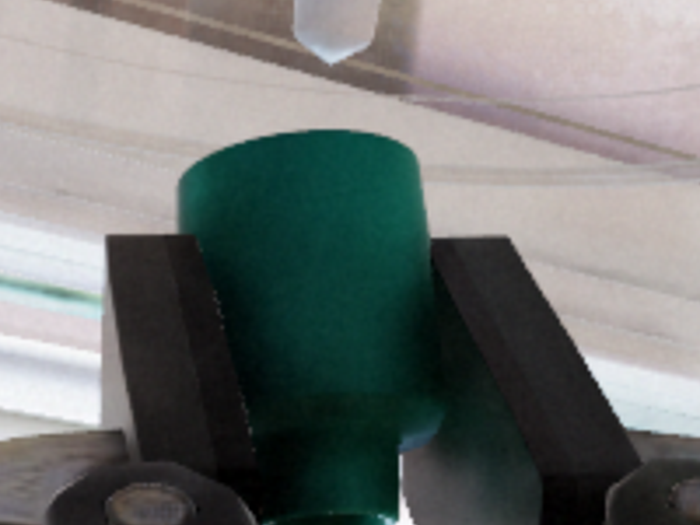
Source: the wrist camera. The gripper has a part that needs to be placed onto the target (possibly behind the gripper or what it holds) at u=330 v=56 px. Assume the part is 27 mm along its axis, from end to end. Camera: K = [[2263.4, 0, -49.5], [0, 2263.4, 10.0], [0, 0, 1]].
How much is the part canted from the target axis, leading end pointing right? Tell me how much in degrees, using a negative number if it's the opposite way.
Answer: -10

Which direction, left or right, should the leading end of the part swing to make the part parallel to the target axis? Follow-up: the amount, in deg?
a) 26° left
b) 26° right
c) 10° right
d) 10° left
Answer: c

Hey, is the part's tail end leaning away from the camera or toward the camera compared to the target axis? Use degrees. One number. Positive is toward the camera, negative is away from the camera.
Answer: 13
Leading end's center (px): (295, 170)
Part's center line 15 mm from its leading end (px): (311, 361)
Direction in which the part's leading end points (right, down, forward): [-0.01, -0.89, 0.45]
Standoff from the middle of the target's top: 9 mm
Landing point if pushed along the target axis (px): (308, 55)
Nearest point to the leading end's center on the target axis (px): (317, 172)
